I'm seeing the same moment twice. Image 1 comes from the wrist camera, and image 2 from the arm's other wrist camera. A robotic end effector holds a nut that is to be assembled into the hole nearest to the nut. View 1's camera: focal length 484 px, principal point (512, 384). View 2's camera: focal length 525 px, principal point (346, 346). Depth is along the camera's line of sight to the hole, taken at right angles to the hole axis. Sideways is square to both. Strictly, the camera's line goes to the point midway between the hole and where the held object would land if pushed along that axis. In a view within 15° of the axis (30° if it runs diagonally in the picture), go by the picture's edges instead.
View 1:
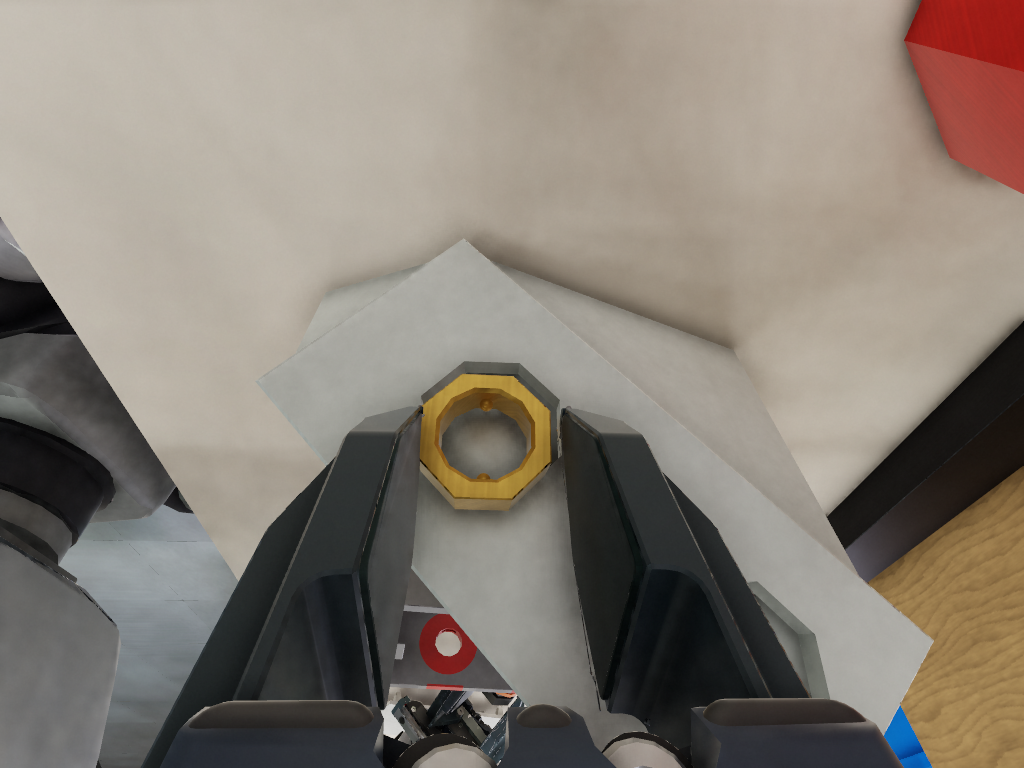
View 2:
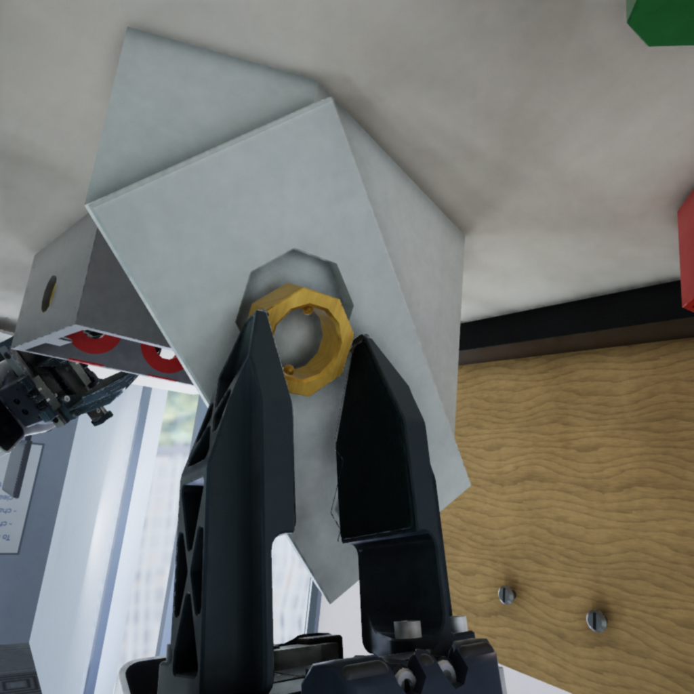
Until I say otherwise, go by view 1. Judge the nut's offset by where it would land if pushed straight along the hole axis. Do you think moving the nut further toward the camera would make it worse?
Yes
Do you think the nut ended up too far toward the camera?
Yes
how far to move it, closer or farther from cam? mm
farther, 6.4 mm
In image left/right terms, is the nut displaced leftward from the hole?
Yes
